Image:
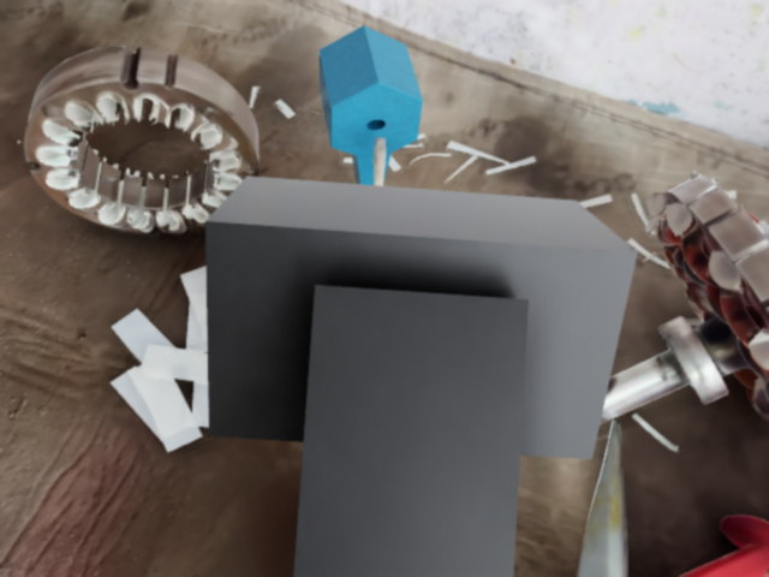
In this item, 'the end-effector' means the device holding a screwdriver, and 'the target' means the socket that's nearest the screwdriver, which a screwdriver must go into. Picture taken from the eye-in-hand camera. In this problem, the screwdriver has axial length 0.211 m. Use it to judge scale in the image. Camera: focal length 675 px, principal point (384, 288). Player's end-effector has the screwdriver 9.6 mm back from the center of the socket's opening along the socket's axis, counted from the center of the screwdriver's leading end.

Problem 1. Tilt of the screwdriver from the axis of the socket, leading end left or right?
Right
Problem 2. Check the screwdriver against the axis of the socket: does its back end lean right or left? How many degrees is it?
Left, 12 degrees
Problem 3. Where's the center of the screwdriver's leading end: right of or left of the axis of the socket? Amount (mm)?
Right, 0.4 mm
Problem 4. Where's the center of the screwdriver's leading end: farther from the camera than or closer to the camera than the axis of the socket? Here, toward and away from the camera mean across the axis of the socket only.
Closer
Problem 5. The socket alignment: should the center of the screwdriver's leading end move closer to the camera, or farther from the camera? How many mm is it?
Farther, 2.1 mm
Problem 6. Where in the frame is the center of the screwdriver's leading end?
(380, 138)
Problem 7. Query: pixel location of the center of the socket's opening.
(376, 124)
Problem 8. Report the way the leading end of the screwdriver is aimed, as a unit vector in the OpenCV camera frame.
[0.03, -0.85, 0.52]
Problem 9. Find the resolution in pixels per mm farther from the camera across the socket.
1.8
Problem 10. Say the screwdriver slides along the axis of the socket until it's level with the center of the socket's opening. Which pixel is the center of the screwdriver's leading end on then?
(376, 120)
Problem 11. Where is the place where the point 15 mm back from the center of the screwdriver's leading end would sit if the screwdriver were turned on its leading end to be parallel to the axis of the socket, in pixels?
(387, 166)
